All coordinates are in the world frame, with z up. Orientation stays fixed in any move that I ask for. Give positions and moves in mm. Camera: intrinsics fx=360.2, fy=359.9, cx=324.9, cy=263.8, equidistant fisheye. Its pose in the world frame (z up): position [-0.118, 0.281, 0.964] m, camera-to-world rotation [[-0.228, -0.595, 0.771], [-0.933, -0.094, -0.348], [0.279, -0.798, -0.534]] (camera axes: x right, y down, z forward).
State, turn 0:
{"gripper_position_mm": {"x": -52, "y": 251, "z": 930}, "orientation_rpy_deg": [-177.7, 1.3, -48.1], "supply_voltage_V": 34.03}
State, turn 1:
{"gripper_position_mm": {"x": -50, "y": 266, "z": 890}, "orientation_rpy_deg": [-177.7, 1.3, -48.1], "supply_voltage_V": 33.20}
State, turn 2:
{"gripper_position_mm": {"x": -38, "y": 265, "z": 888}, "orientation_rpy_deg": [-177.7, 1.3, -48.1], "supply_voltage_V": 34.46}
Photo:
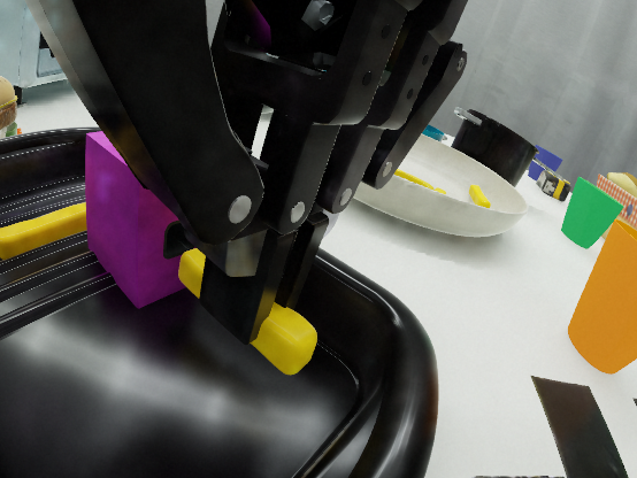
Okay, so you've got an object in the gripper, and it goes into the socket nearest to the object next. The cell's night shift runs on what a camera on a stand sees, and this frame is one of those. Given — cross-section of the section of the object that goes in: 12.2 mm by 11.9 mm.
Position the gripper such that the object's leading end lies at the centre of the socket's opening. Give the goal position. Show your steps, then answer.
Now at {"x": -38, "y": 265, "z": 888}
Move by {"x": 10, "y": 4, "z": 2}
x: -38 + 10 = -28
y: 265 + 4 = 269
z: 888 + 2 = 890
Answer: {"x": -28, "y": 269, "z": 890}
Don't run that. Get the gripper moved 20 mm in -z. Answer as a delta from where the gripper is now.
{"x": 0, "y": 0, "z": -20}
